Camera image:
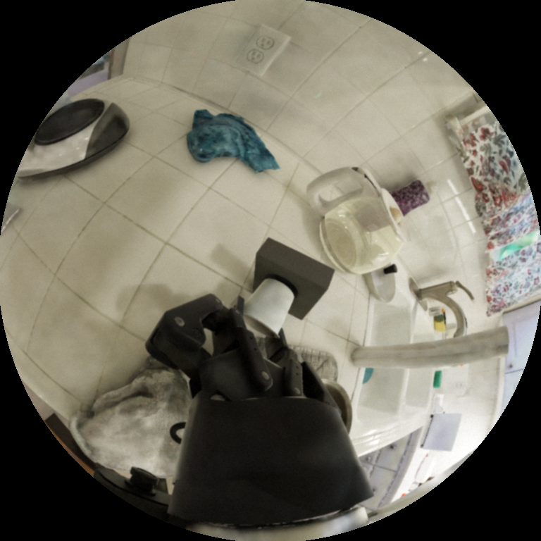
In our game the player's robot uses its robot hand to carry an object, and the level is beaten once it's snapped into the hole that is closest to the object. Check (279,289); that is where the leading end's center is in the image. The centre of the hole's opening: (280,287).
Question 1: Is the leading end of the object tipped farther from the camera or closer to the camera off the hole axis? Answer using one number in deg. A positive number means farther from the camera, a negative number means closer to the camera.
-4
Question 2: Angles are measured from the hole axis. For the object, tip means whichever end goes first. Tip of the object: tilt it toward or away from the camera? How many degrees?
Away, 4°
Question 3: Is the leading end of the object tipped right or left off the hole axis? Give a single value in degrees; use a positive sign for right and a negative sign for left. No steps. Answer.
2
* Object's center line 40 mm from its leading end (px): (258,321)
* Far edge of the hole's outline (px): (275,295)
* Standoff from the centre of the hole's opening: 2.7 mm
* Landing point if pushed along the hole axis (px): (280,287)
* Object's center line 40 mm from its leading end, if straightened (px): (260,321)
